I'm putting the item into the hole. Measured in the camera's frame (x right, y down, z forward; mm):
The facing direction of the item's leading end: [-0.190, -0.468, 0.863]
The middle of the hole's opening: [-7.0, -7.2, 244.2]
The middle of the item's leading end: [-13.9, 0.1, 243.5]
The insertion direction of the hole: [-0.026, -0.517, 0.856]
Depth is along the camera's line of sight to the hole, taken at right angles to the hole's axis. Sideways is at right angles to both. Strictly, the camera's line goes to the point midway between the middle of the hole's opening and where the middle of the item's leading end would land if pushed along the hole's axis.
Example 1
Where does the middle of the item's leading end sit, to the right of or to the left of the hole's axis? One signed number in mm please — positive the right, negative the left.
-6.8
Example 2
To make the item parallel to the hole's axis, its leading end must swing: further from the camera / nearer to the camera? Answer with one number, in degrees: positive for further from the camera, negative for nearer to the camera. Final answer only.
-3
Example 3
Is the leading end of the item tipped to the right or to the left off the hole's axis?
left
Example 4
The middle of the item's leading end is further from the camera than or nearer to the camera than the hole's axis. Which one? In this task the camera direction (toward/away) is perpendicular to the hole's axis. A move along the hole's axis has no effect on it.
further
